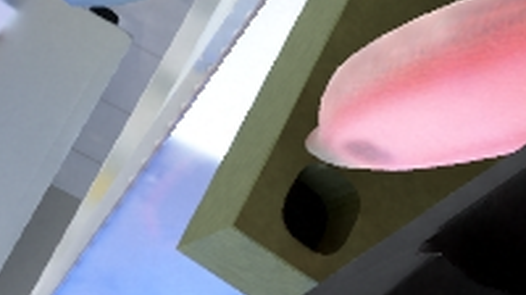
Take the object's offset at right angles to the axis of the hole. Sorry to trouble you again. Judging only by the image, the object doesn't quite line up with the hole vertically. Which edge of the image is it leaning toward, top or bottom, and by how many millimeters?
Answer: Top, 10.1 mm
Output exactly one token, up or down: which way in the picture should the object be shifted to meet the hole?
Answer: down
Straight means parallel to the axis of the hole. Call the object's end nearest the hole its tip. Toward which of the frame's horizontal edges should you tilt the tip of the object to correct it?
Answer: Toward the bottom edge
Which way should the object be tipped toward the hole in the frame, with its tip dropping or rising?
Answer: dropping
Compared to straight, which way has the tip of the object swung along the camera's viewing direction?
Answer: Away from the camera
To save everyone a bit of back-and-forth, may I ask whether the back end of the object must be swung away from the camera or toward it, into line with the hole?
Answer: Away
